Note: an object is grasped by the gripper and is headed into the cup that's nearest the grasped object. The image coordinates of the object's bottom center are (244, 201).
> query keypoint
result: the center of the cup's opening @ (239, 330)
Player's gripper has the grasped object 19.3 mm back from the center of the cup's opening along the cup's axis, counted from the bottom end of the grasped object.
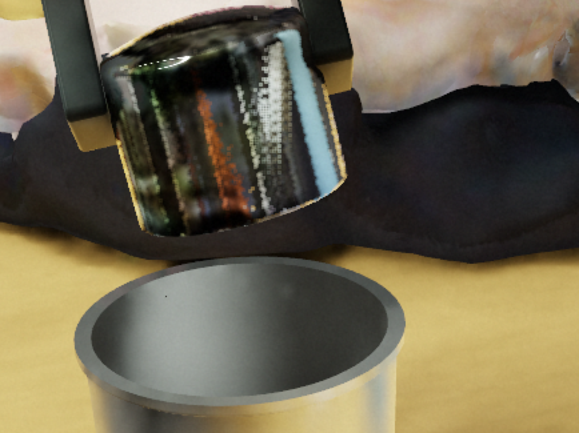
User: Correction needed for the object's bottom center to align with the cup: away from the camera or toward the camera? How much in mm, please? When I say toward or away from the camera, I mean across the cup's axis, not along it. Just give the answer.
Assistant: 12 mm toward
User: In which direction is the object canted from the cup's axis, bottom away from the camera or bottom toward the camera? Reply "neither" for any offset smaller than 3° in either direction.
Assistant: toward
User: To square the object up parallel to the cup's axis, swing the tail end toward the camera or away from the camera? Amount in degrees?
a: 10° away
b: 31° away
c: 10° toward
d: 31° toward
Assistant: c
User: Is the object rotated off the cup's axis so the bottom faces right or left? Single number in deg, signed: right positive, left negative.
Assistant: 11
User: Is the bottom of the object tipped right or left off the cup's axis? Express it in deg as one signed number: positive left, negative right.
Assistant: -11
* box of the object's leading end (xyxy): [141, 167, 348, 239]
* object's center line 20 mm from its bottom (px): (214, 92)
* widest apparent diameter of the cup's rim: 297 px
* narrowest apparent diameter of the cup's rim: 133 px
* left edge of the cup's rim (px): (91, 340)
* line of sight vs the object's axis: 77°
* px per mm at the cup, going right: 5.7
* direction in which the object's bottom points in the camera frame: [0.26, 0.93, 0.27]
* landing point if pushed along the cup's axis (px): (250, 300)
